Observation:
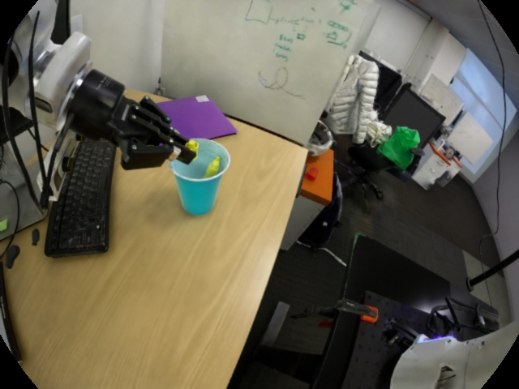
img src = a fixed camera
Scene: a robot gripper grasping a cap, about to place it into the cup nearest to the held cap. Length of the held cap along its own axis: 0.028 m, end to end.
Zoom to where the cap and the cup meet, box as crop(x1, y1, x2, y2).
crop(120, 80, 270, 230)
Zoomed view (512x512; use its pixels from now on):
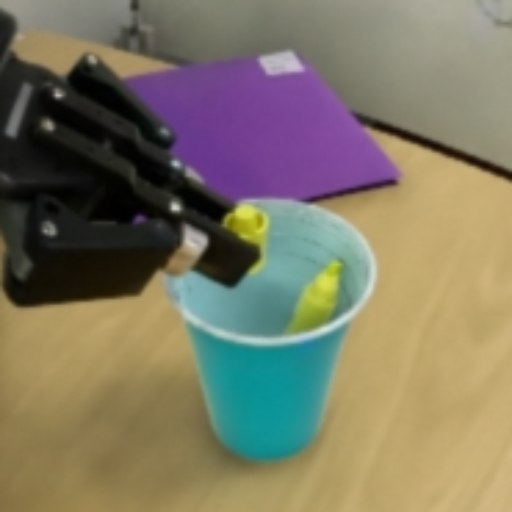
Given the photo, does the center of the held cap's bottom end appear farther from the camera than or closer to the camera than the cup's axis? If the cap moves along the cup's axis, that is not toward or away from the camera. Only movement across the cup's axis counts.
Closer
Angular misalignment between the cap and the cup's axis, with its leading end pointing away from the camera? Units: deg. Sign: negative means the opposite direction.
0
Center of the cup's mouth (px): (269, 261)
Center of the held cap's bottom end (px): (247, 262)
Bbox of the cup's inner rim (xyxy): [168, 200, 370, 336]
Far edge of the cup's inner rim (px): (270, 199)
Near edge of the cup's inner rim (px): (269, 337)
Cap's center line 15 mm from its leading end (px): (246, 235)
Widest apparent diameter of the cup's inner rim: 202 px
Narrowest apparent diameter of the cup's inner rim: 136 px
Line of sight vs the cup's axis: 48°
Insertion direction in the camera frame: [-0.23, 0.61, 0.76]
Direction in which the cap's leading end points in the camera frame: [-0.18, 0.61, 0.77]
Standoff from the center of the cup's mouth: 7 mm
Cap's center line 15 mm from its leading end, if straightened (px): (248, 235)
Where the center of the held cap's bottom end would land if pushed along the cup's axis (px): (247, 275)
